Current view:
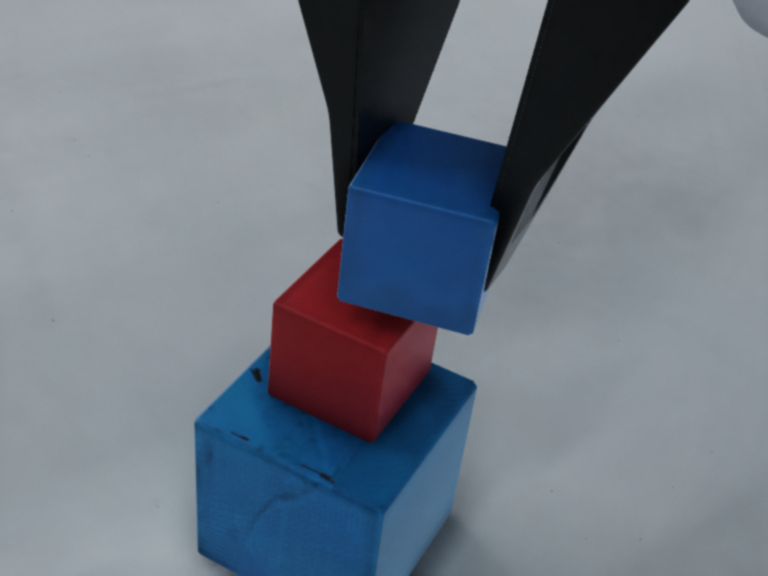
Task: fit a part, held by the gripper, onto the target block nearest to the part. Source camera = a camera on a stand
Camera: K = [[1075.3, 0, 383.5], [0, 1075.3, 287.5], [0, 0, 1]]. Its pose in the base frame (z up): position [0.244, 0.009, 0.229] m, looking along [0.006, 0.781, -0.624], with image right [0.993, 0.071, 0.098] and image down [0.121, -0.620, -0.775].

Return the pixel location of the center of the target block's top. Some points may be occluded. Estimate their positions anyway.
(362, 290)
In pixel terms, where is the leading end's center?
(421, 279)
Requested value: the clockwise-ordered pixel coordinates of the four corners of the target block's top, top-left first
(270, 301), (340, 235), (448, 280), (386, 353)
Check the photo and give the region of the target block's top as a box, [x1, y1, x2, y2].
[270, 235, 448, 353]
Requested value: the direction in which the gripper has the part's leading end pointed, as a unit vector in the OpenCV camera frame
[-0.10, 0.78, 0.62]
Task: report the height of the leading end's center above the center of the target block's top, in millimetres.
8.3 mm
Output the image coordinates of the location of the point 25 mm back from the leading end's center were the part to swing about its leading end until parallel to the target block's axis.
(436, 182)
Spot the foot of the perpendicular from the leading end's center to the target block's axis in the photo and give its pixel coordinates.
(365, 261)
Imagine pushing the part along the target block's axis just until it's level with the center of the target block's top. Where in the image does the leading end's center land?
(416, 309)
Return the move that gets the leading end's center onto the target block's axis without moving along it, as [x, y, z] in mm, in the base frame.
[-12.6, 4.1, 0.0]
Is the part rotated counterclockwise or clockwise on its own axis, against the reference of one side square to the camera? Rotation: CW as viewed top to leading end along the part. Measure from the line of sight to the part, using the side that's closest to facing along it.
Clockwise
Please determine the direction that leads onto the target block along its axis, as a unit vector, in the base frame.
[0.00, 0.00, -1.00]
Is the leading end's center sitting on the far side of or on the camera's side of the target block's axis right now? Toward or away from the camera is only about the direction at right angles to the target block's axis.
Camera's side
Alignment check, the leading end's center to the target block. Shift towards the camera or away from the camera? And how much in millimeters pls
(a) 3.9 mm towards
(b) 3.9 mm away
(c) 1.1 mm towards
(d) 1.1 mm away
b
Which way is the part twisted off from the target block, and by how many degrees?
Counterclockwise, 12°
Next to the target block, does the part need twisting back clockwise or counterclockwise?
clockwise
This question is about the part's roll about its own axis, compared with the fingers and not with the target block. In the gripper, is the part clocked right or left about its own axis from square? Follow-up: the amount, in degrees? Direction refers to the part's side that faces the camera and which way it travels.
Right, 11 degrees
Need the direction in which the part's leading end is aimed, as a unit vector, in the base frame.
[0.00, -0.01, -1.00]
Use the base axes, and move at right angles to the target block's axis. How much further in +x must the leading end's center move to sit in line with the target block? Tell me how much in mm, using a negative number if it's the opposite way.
-12.6
